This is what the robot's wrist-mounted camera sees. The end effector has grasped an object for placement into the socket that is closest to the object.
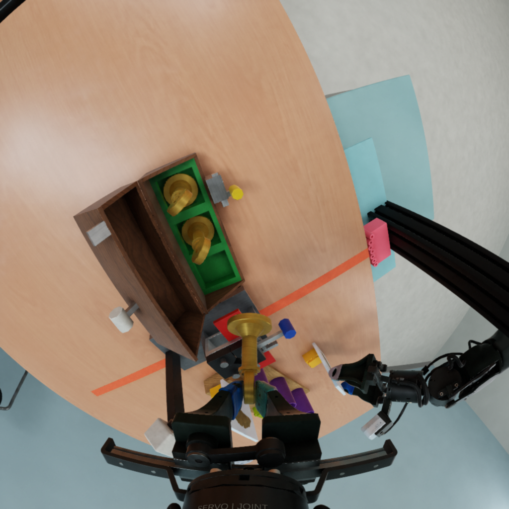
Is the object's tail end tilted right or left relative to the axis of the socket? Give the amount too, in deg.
left, 18 degrees
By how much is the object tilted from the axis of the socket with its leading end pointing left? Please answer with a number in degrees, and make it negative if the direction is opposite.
-18
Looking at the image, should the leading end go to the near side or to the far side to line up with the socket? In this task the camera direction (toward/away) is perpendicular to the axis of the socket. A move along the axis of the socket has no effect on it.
far side
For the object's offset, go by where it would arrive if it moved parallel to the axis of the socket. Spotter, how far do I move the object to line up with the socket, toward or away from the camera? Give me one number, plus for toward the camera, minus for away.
-3 mm
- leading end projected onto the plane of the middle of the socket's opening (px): (227, 263)
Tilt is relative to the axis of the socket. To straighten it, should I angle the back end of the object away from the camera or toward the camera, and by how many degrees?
Toward the camera, 19 degrees
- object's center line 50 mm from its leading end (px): (249, 377)
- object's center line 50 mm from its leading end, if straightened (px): (265, 365)
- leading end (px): (249, 322)
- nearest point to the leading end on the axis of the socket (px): (231, 331)
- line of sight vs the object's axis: 64 degrees
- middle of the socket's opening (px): (214, 270)
